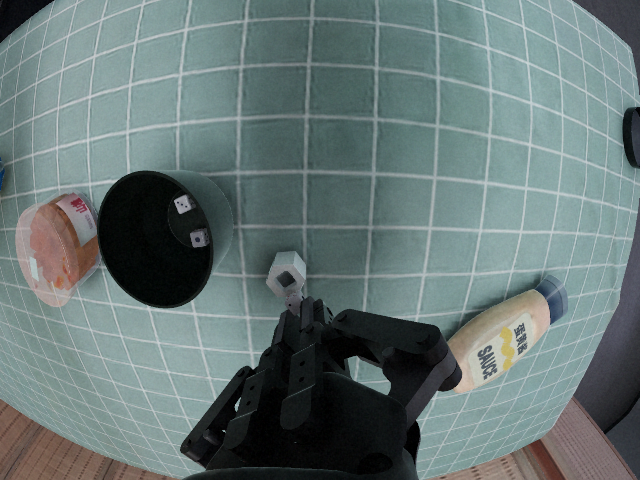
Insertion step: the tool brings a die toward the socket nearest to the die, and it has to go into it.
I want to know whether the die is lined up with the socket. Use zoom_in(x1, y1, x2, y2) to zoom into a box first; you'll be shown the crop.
zoom_in(230, 240, 330, 340)
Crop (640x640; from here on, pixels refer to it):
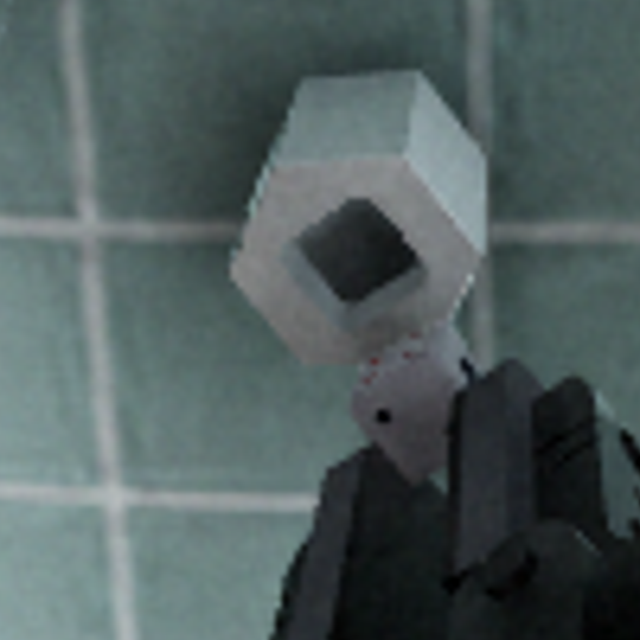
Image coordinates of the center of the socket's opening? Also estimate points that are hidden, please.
[353, 265]
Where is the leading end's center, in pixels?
[430, 379]
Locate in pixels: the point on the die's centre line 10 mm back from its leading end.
[419, 418]
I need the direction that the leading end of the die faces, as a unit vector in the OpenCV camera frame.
[0.03, -0.19, 0.98]
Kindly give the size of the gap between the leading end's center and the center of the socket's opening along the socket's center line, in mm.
2 mm
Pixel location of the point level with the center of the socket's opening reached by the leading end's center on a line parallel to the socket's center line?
[431, 370]
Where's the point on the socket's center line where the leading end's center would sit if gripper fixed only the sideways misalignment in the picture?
[351, 273]
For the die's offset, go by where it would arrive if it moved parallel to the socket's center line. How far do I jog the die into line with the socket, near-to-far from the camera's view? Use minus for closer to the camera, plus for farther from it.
-11 mm
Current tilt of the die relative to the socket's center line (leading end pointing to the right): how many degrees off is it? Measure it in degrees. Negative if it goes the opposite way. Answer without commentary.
+4.4
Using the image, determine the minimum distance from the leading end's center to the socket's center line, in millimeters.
14 mm
